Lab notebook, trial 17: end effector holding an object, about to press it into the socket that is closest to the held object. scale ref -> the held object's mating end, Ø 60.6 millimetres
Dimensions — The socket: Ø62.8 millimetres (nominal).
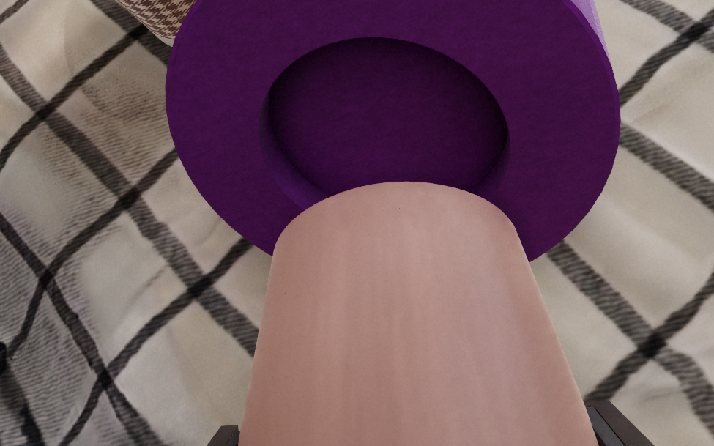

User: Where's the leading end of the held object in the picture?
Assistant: (394, 256)
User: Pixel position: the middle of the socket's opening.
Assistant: (380, 151)
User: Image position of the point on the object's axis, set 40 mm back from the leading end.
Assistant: (409, 418)
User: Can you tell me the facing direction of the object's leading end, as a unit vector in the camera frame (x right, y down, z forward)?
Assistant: [-0.03, -0.78, 0.63]
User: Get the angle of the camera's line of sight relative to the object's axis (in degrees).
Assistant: 55.1 degrees
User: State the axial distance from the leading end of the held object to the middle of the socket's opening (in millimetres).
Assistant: 20.6 mm
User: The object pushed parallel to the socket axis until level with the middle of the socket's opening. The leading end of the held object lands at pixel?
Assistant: (402, 199)
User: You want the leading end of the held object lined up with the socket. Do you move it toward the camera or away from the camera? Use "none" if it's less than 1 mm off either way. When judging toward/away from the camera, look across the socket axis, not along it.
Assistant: toward
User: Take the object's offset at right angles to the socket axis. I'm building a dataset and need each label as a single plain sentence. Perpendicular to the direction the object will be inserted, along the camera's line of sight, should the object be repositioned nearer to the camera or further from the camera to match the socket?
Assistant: It should be repositioned nearer to the camera.
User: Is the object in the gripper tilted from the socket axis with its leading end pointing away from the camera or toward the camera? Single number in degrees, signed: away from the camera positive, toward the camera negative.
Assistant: -5.9
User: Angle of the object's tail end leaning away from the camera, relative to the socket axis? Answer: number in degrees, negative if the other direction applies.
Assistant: 5.9
